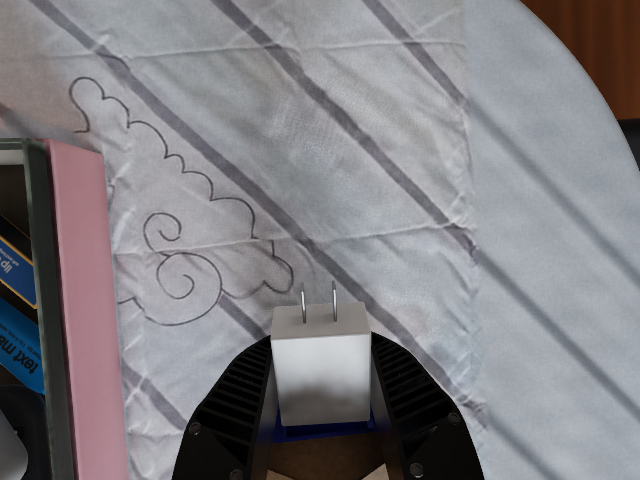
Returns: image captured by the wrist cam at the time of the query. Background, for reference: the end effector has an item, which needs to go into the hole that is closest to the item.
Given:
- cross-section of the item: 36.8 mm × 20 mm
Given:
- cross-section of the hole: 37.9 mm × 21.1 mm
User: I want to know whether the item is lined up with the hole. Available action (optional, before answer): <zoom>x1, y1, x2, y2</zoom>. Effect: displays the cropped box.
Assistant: <zoom>170, 200, 450, 480</zoom>
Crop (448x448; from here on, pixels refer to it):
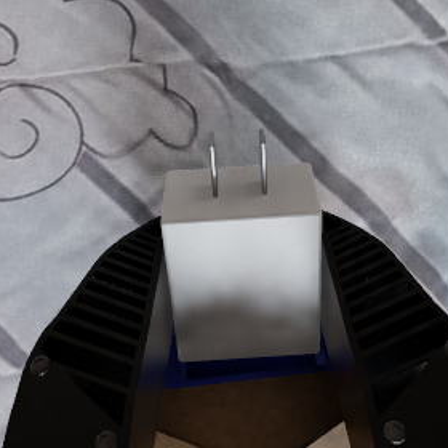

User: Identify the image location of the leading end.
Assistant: (247, 328)

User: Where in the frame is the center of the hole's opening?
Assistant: (250, 342)

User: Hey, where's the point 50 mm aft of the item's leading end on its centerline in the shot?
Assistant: (239, 179)

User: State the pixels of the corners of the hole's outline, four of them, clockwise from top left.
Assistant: (182, 323), (311, 309), (326, 364), (181, 380)

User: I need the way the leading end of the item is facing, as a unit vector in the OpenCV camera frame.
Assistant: [0.05, 0.90, 0.44]

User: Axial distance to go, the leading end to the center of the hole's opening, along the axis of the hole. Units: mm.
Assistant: 5 mm

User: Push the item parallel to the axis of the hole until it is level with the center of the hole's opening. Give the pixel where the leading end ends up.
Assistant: (248, 342)

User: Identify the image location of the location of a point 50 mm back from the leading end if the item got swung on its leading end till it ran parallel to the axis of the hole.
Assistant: (236, 162)

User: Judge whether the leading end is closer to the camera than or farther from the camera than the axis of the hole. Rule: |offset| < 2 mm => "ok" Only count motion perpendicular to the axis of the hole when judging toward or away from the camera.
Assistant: ok

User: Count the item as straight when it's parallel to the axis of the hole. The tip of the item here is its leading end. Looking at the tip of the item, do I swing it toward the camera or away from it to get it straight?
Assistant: Toward

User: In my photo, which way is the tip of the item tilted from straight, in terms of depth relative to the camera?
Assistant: Away from the camera

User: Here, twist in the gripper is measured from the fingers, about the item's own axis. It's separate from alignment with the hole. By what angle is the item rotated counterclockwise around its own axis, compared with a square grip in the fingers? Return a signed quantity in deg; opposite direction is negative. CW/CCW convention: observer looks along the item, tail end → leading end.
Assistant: 1
